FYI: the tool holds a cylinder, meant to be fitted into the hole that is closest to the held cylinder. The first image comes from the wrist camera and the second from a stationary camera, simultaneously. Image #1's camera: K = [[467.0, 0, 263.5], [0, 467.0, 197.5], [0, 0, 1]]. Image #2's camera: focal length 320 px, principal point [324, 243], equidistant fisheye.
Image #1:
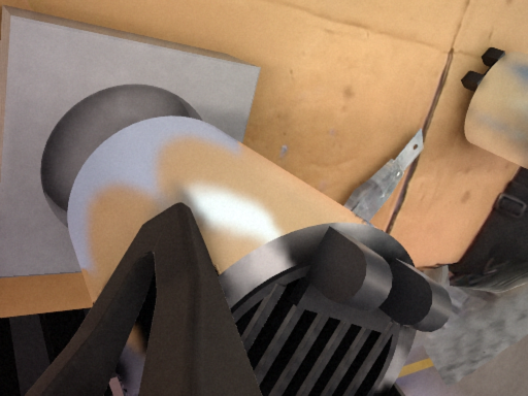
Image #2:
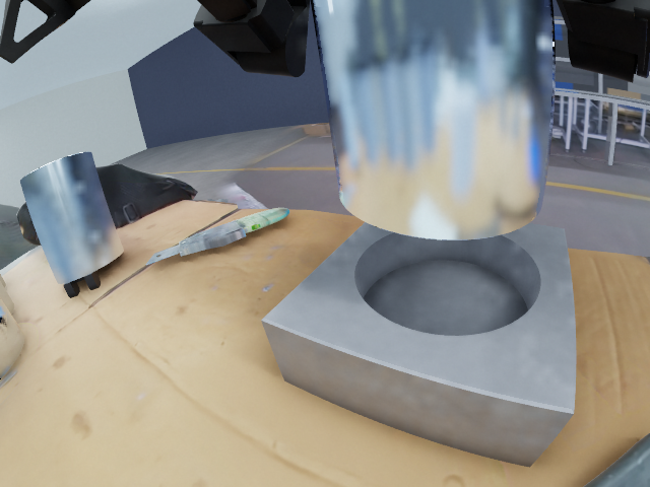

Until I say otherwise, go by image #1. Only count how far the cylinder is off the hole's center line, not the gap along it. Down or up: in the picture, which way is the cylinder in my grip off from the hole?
down
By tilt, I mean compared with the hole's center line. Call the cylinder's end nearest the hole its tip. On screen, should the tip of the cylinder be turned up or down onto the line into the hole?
up
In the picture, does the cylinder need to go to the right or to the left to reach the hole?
It needs to go to the left.
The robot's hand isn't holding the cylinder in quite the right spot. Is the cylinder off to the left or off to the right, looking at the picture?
It's off to the right.
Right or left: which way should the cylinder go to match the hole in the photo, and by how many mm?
Left, 3.8 mm
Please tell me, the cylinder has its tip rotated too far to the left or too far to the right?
Too far to the right.
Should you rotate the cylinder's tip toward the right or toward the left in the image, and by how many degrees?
Toward the left, 2°
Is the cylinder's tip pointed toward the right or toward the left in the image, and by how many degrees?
Toward the right, 2°
